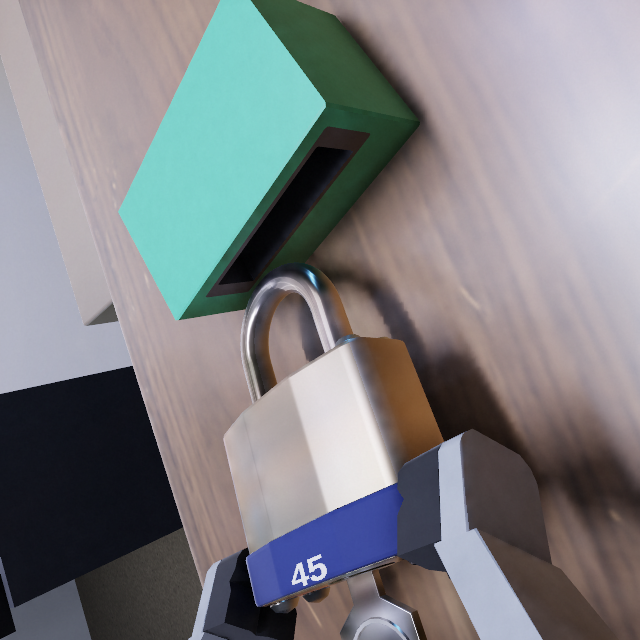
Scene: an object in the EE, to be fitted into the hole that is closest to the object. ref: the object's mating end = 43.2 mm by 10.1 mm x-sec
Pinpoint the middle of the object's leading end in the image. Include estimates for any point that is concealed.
(270, 275)
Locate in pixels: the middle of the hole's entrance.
(281, 222)
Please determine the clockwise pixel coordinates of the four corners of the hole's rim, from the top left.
(317, 146), (353, 150), (253, 280), (217, 285)
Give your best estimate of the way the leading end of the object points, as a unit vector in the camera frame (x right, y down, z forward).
[-0.29, -0.86, 0.43]
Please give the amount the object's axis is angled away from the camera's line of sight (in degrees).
59°
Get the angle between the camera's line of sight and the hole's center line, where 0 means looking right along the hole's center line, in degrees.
62°
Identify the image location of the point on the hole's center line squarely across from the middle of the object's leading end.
(287, 232)
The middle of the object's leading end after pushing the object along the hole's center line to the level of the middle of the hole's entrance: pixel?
(265, 266)
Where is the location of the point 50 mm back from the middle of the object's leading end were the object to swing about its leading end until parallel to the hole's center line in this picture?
(377, 449)
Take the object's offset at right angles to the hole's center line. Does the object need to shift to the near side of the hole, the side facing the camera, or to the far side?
near
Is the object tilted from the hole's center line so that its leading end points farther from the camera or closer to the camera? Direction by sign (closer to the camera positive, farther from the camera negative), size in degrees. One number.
-8
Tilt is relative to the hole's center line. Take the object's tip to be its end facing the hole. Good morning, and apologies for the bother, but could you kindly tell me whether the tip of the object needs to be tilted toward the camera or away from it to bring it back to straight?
Toward
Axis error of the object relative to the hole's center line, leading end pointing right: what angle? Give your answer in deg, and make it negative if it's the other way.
12
